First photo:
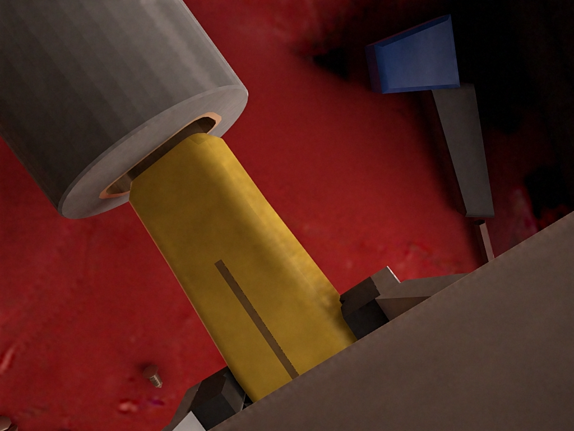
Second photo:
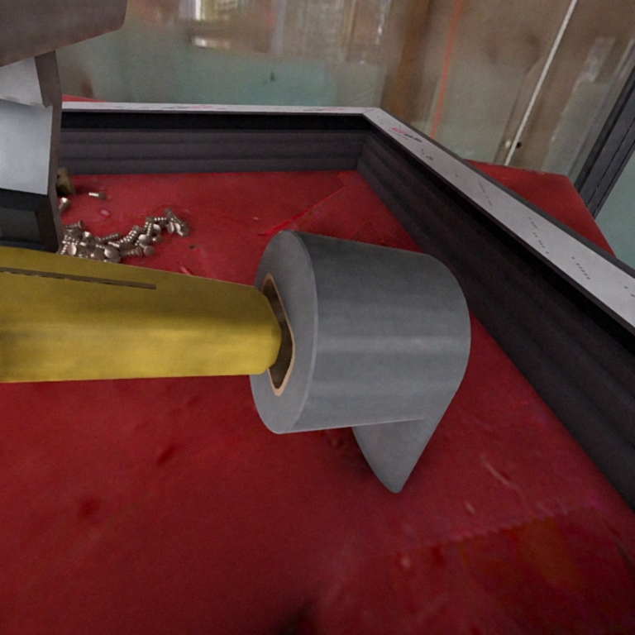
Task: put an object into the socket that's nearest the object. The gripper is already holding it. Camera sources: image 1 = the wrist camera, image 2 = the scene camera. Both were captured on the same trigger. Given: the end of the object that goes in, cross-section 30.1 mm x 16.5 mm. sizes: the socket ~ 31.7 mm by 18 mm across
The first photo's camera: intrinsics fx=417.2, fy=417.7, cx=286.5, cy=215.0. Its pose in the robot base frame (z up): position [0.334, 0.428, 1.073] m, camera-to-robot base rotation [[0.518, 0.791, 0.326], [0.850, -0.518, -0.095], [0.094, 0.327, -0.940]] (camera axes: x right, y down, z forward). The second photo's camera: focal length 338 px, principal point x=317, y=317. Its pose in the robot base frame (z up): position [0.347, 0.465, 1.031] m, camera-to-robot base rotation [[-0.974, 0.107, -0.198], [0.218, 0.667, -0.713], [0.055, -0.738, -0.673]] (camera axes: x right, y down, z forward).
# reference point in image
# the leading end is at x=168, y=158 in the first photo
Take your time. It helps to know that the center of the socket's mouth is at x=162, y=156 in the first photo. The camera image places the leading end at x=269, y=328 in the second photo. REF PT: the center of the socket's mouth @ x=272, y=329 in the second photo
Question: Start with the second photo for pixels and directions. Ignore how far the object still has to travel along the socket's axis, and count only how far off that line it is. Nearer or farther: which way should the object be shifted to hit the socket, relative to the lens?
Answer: Farther

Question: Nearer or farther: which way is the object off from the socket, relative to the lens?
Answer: Nearer

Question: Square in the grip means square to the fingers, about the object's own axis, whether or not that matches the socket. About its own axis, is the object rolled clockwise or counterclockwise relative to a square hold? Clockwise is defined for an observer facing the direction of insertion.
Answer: counterclockwise

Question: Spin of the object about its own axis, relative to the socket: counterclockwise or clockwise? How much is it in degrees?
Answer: counterclockwise, 11°

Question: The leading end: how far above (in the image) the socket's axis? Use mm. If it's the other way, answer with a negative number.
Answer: 0.5

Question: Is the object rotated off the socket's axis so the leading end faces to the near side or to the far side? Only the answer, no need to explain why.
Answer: near side

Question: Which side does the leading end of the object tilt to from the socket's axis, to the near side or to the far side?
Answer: near side

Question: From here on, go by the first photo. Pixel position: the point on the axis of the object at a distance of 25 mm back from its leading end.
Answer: x=225, y=242

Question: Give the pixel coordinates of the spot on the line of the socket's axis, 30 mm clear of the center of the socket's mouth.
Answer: x=233, y=252

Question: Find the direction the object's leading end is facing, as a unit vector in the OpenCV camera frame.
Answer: [-0.55, -0.83, -0.04]

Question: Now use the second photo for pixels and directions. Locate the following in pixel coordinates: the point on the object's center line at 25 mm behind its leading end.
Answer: x=165, y=320

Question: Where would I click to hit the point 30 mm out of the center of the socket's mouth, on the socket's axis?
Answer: x=149, y=325

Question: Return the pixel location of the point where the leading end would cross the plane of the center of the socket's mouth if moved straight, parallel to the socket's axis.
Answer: x=275, y=328

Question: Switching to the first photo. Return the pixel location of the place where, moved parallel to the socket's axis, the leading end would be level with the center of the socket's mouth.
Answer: x=164, y=152
